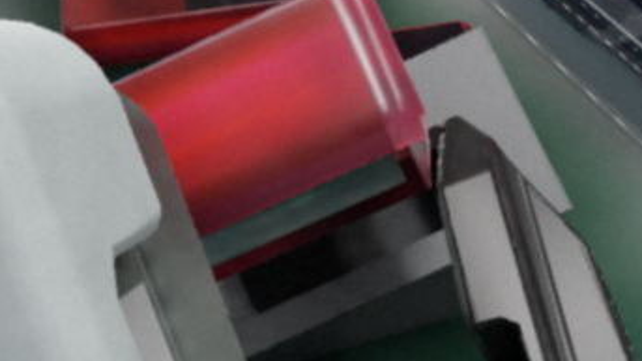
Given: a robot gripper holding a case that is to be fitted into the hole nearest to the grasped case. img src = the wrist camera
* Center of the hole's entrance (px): (338, 224)
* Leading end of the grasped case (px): (291, 201)
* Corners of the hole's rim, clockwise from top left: (194, 238), (443, 121), (486, 209), (233, 325)
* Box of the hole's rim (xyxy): [194, 121, 486, 325]
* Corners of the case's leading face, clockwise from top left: (158, 213), (393, 107), (430, 188), (192, 293)
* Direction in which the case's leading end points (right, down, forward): [0.17, 0.06, 0.98]
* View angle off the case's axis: 8.3°
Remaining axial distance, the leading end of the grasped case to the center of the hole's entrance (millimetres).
Can't tell exactly when looking along the axis: probably 0 to 14 mm. A side view would settle it.
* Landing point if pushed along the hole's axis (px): (293, 202)
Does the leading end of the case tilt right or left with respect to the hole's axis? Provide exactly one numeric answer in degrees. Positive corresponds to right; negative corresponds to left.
+2.2
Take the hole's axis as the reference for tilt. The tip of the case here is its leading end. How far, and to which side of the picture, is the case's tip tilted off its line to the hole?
2.2° to the right
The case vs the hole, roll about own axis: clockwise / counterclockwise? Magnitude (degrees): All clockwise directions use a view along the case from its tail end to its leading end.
1.4° clockwise
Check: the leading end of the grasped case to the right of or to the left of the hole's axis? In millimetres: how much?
10 mm left
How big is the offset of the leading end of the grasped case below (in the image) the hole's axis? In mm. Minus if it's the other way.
-5
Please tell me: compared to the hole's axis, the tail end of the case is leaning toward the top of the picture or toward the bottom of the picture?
Down
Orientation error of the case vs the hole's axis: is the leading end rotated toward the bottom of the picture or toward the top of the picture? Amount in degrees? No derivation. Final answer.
2.1° up
